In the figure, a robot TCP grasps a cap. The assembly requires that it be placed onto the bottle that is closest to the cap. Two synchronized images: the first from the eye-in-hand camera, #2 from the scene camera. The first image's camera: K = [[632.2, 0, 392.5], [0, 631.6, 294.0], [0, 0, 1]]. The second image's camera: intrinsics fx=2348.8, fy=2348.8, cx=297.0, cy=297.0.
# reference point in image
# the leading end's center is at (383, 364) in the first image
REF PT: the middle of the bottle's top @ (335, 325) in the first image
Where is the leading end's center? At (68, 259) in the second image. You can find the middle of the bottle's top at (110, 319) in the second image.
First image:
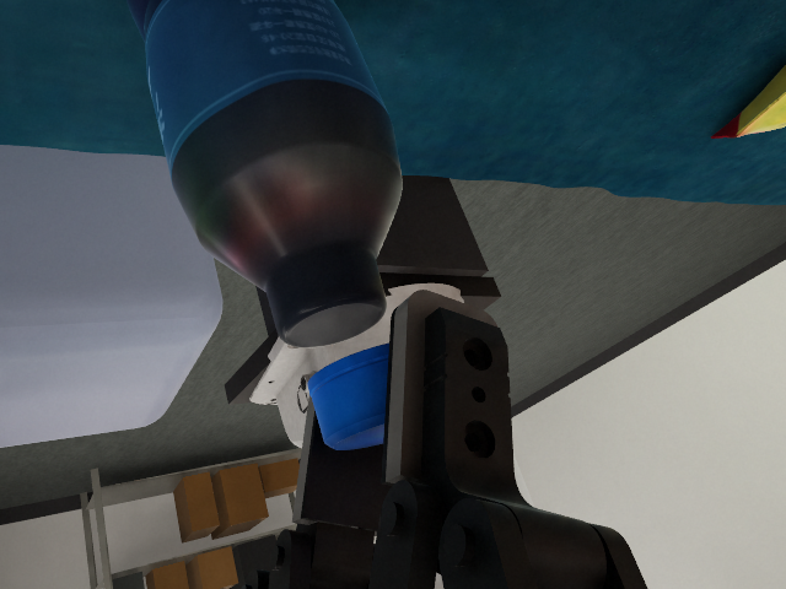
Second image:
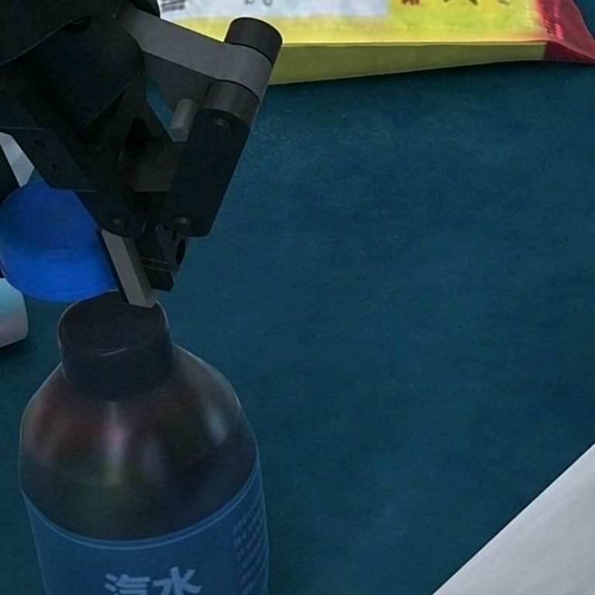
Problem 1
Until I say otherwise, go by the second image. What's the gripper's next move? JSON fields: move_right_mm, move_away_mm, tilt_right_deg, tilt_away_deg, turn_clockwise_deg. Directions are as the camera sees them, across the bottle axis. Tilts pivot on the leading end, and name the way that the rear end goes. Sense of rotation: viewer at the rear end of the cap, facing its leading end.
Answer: {"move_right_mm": 7.5, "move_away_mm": -7.4, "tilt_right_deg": -4, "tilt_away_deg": 2, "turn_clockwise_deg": 0}
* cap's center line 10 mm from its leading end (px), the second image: (65, 227)
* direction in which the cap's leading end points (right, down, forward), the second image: [0.02, 0.78, 0.63]
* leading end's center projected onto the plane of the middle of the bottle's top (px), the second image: (78, 307)
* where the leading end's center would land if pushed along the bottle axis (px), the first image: (363, 304)

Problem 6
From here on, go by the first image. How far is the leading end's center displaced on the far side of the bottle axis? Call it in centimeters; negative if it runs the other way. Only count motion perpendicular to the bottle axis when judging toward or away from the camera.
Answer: -0.70
